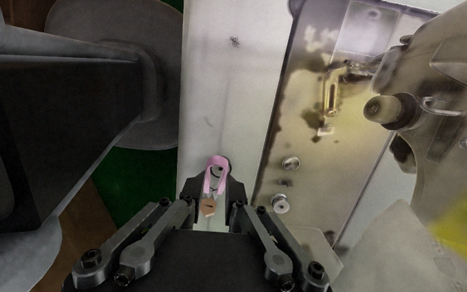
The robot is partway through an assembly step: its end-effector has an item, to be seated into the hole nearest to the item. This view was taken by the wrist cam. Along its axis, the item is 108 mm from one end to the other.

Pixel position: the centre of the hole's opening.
(208, 205)

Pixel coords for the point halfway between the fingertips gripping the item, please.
(216, 173)

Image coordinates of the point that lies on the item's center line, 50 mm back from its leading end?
(214, 185)

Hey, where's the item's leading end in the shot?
(211, 199)

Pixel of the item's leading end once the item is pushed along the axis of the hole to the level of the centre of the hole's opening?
(209, 206)

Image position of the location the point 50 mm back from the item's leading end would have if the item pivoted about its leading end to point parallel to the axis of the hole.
(215, 184)

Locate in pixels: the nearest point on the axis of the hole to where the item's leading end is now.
(209, 198)

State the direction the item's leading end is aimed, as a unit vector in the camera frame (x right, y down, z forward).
[-0.15, 0.55, 0.82]
